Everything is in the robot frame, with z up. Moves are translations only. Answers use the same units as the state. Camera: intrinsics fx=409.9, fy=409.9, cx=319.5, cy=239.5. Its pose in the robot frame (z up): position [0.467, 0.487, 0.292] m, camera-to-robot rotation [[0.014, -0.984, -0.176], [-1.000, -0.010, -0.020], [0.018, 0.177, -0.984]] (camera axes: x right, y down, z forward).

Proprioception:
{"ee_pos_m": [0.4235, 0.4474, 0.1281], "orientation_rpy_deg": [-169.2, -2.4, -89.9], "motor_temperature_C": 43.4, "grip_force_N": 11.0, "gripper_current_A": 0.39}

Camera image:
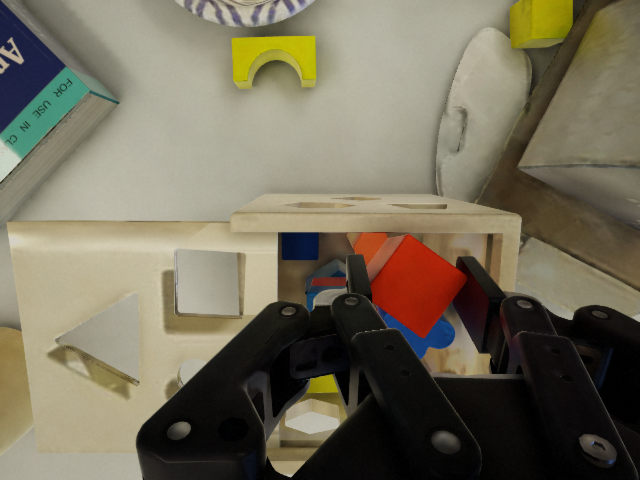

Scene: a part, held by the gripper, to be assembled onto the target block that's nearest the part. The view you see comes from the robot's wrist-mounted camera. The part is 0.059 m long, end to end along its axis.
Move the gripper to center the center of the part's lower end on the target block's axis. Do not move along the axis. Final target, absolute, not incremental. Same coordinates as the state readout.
[0.4247, 0.4483, 0.1281]

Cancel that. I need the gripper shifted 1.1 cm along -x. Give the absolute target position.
[0.4125, 0.4474, 0.1281]
